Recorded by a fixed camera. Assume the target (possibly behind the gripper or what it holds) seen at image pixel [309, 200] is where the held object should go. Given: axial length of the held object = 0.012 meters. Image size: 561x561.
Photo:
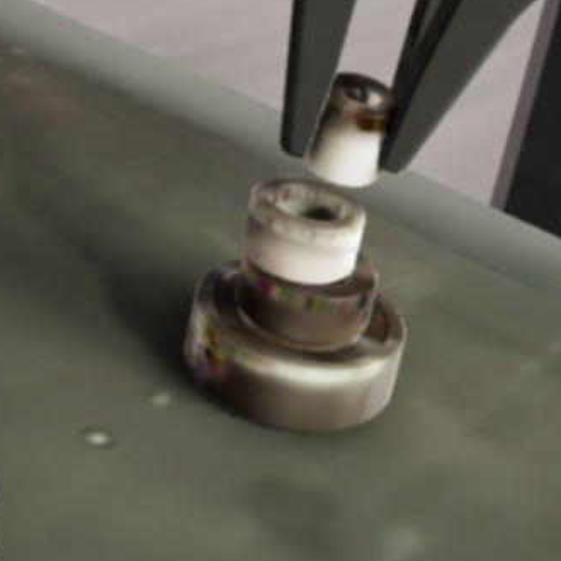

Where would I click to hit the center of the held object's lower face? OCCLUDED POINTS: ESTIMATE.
(337, 166)
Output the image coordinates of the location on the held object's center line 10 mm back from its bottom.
(358, 103)
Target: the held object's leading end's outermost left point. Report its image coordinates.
(296, 153)
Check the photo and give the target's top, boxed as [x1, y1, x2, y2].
[252, 172, 366, 229]
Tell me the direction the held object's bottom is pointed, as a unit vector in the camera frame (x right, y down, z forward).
[-0.26, 0.85, 0.45]
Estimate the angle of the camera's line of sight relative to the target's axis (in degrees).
64.5°
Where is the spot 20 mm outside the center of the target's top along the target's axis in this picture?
(340, 66)
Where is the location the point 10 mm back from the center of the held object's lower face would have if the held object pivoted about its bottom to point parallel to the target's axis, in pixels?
(353, 99)
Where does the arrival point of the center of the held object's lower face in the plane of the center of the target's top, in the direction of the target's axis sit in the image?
(327, 208)
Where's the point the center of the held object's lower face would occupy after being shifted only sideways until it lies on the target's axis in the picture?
(319, 158)
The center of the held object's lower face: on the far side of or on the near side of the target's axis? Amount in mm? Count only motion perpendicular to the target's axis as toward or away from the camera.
near side, 1.3 mm
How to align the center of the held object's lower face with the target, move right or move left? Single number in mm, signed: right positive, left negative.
-2.6
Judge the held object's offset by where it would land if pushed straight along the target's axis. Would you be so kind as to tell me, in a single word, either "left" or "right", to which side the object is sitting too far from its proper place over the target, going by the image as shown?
right
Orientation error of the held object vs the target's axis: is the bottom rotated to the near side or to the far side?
far side
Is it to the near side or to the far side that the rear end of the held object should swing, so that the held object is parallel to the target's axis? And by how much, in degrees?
far side, 5.7°
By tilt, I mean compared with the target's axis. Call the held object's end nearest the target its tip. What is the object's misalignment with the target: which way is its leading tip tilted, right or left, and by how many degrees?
Left, 4.9 degrees
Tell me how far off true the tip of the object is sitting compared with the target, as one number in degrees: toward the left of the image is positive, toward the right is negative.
4.9°
